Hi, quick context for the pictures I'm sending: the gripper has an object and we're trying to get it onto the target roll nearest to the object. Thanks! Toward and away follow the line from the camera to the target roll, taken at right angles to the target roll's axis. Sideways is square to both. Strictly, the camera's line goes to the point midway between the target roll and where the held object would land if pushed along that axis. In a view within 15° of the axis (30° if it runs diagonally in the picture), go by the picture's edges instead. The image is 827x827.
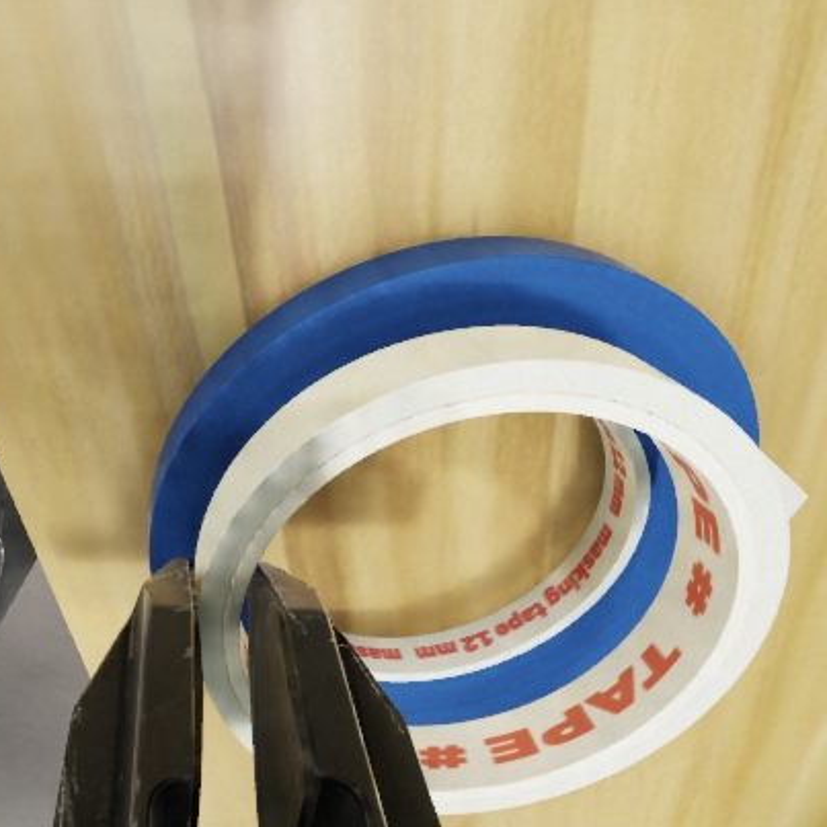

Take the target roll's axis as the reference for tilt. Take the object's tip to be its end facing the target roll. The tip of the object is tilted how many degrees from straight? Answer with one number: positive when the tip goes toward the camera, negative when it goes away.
-6°

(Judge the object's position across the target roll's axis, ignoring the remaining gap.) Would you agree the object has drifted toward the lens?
Yes
